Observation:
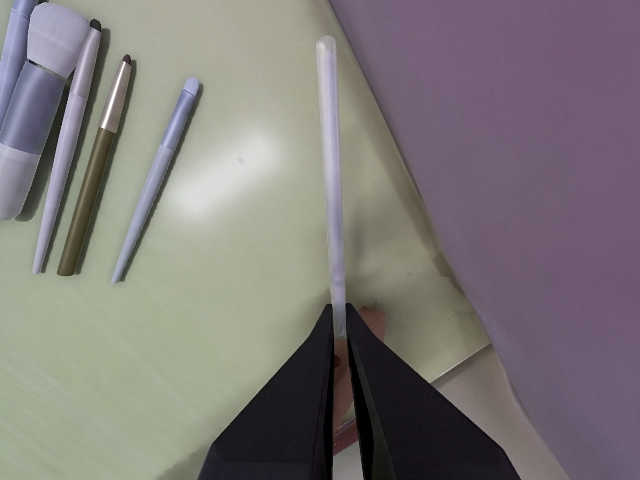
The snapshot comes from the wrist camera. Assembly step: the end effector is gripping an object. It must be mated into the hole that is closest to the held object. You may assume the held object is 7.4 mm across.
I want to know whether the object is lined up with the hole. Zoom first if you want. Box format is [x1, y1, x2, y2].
[300, 290, 400, 390]
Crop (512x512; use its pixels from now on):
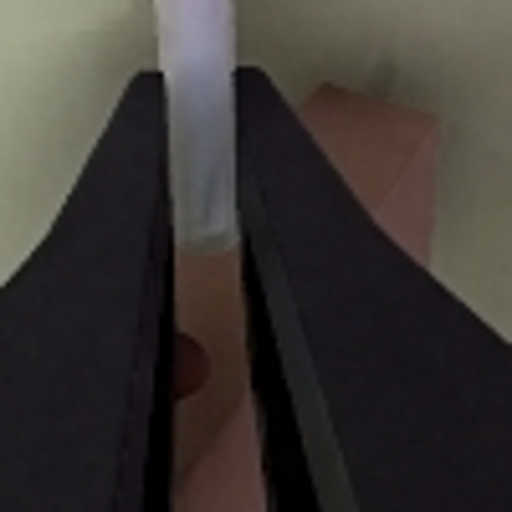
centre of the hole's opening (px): (159, 362)
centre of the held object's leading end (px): (205, 238)
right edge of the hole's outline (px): (210, 365)
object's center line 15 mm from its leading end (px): (199, 116)
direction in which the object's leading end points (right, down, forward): [0.07, 0.95, 0.29]
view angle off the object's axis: 48°
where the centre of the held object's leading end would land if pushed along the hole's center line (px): (203, 366)
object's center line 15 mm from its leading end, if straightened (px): (208, 106)

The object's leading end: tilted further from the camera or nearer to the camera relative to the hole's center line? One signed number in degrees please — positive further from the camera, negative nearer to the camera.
7

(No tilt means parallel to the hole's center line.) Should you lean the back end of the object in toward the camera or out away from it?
away

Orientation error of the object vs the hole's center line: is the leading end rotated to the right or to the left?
right

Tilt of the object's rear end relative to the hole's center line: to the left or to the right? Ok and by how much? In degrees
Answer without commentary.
3° left
